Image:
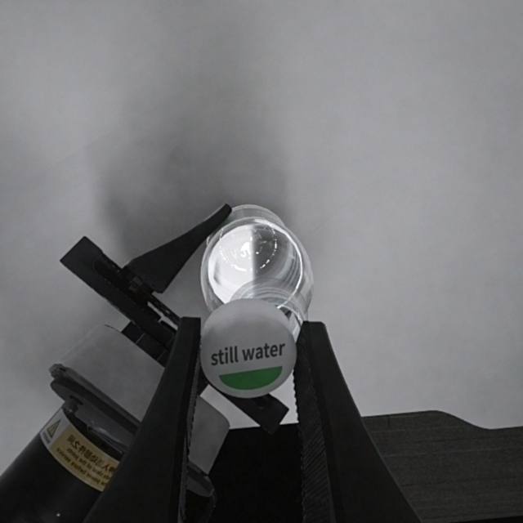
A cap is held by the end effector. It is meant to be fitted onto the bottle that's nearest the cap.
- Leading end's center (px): (247, 339)
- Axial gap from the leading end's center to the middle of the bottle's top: 2.0 mm
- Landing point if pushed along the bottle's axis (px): (247, 337)
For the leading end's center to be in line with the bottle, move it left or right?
Right
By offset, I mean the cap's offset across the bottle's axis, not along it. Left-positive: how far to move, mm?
-8.6 mm
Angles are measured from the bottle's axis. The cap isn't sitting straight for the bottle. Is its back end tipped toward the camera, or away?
Away
